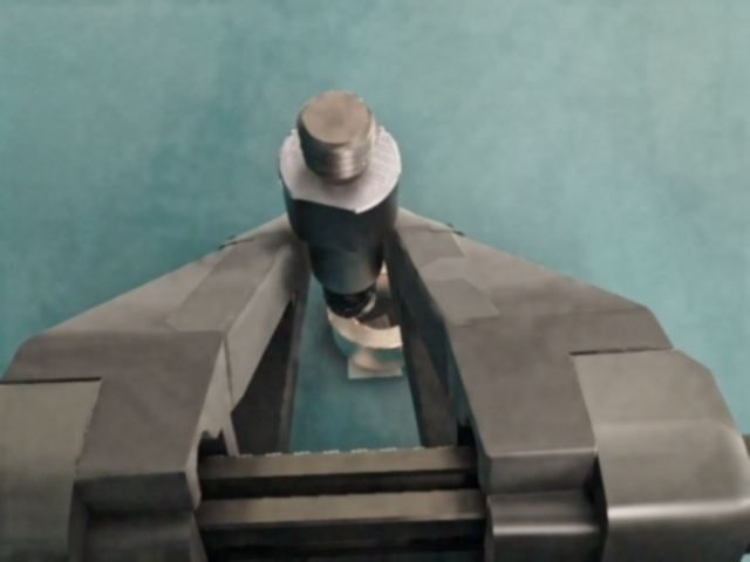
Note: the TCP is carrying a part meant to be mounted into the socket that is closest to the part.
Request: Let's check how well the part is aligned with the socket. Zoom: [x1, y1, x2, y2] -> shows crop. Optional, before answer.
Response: [220, 140, 440, 360]
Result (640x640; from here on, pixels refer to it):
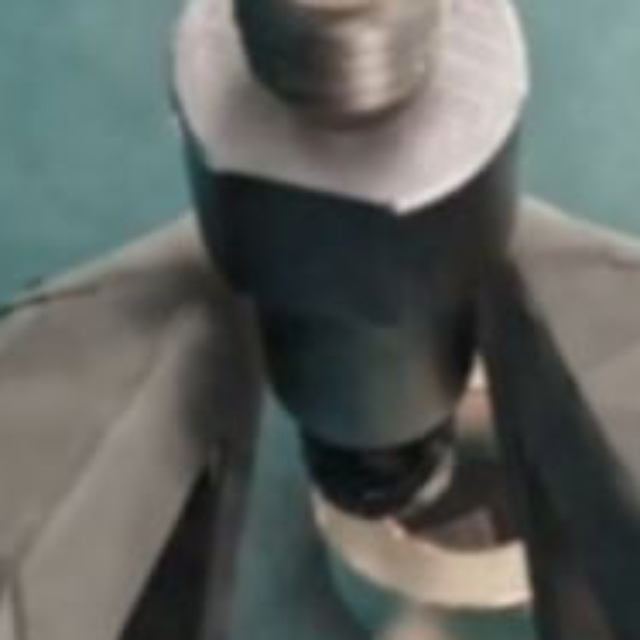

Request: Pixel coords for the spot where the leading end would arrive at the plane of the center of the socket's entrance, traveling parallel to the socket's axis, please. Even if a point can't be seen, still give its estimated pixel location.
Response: [385, 483]

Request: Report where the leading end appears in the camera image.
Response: [381, 460]

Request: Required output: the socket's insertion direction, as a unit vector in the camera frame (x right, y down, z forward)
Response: [0.08, 0.57, 0.82]

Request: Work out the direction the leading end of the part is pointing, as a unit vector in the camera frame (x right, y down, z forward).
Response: [0.00, 0.42, 0.91]

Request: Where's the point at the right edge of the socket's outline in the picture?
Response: [568, 454]

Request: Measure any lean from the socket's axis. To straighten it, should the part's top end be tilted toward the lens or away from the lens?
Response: Away from the lens, 11 degrees.

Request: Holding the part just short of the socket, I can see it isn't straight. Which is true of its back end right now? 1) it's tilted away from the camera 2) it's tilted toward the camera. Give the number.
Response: 2

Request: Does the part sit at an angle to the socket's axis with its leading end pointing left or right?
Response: Left

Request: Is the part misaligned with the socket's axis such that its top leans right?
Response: Yes

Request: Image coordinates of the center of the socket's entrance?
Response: [471, 469]

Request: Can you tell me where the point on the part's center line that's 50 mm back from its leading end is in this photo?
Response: [352, 111]
